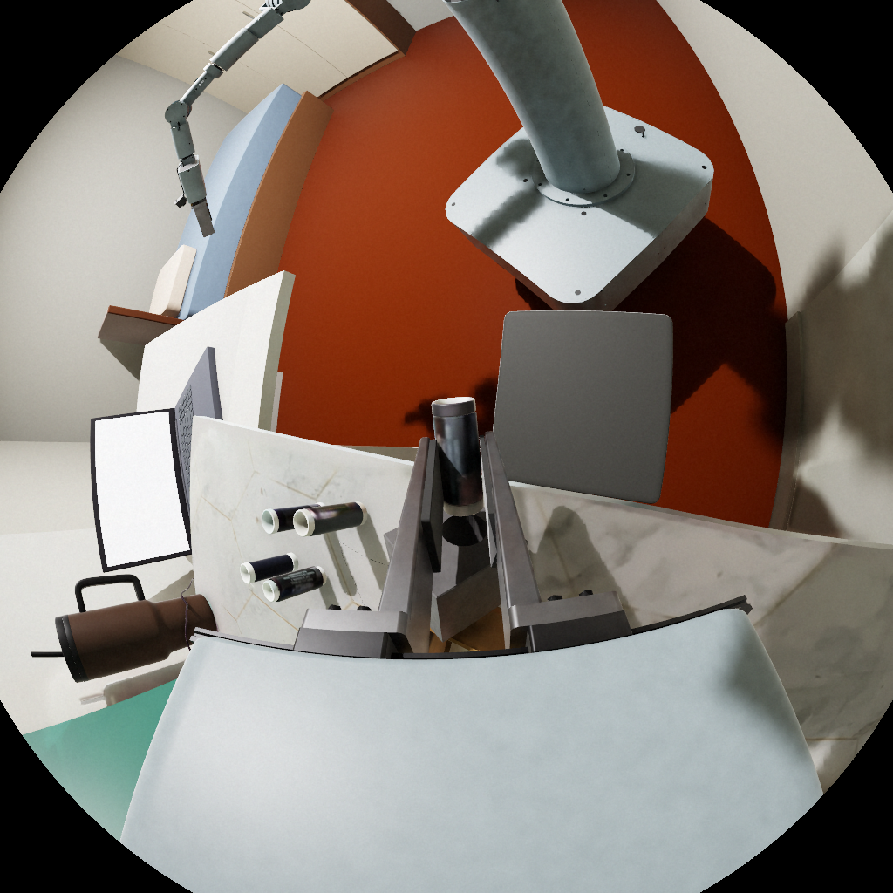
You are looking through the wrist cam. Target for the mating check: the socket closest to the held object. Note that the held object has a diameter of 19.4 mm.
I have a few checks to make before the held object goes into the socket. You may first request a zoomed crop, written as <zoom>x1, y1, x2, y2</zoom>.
<zoom>350, 390, 560, 600</zoom>
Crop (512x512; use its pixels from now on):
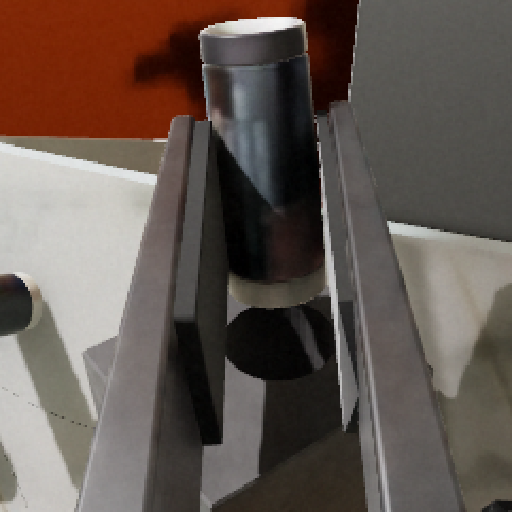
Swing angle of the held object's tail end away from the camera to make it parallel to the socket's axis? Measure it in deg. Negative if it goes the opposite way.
-16
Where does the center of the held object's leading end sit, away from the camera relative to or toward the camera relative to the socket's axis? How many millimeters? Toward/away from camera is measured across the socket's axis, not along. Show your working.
Leading end at [278, 287], socket at [279, 339]
Gap along the axis ≈ 12.0 mm
Pushed straight in, it lands at [279, 330]
Its miss has a component of 9.1 px away from the camera
Scale that way ≈ 3.41 px/mm
Offset = 9.1 / 3.41 = 2.7 mm
Answer: Away, 2.7 mm
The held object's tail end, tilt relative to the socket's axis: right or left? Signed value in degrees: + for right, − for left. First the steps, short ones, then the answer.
Leading end at [278, 287]
50 mm back along its center line: [252, 34]
If it were straight, that would be at [269, 57]
The difference has a component of 16.4 px left
At about 5.79 px/mm, that's 16.4 / 5.79 = 2.8 mm
Its tail end leans asin(2.8 / 50) = 3° that way, so its leading end points right
Answer: -3
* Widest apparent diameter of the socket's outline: 113 px
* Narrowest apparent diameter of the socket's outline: 79 px
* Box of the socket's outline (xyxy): [222, 301, 336, 381]
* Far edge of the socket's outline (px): [278, 301]
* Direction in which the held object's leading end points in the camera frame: [0.11, 0.96, 0.27]
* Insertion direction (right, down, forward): [0.06, 0.85, 0.52]
